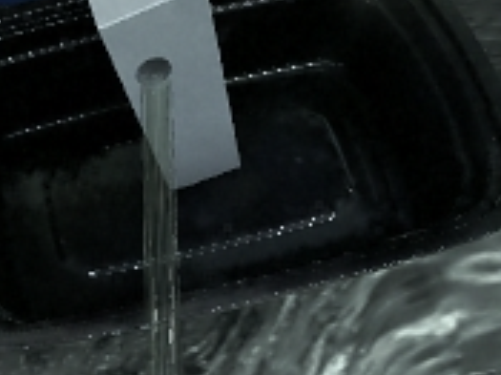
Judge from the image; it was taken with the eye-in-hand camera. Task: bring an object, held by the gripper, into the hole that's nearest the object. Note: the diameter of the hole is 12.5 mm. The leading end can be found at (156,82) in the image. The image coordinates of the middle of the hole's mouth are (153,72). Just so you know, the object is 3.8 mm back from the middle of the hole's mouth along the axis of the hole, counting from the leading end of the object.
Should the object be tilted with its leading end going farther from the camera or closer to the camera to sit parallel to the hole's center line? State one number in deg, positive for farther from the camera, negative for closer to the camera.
1
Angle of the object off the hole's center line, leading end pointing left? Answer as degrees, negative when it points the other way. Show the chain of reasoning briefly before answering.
Leading end at (156,82)
50 mm back along its center line: (160,218)
If it were straight, that would be at (198,208)
The difference has a component of 40.0 px left
At about 3.26 px/mm, that's 40.0 / 3.26 = 12.3 mm
Its back end leans asin(12.3 / 50) = 14° that way, so its leading end points right
So: -14
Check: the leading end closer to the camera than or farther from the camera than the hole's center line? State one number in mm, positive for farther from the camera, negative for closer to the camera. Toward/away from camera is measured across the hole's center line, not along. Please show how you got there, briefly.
Leading end at (156,82), hole at (153,72)
Gap along the axis ≈ 3.8 mm
Pushed straight in, it lands at (153,73)
Its miss has a component of 1.6 px farther from the camera
Scale that way ≈ 2.07 px/mm
Offset = 1.6 / 2.07 = 0.8 mm
So: 0.8
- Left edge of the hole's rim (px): (136,79)
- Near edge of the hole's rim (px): (149,59)
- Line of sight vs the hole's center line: 49°
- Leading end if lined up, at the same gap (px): (156,80)
